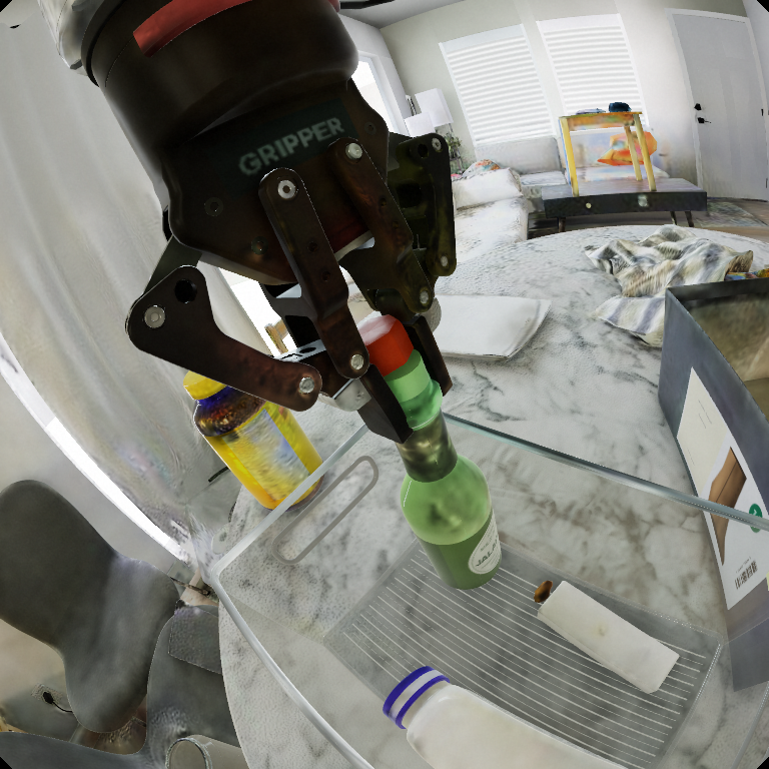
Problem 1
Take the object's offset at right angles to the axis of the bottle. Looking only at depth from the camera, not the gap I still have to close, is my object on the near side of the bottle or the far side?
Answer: It's on the far side.
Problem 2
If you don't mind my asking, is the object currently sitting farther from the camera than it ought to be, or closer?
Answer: farther
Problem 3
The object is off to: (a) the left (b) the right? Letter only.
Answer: a
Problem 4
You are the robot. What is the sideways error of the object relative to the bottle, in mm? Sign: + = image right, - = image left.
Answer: -2.7 mm
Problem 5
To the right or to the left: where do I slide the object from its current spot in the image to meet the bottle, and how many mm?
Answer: To the right, 2.7 mm
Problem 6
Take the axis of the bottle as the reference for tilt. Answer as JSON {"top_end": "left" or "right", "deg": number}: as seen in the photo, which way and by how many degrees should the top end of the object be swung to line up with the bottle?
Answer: {"top_end": "right", "deg": 6}
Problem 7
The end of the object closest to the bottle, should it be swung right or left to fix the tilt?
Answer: It should be swung left.
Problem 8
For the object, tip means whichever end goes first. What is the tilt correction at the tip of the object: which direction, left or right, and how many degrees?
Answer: Left, 6°
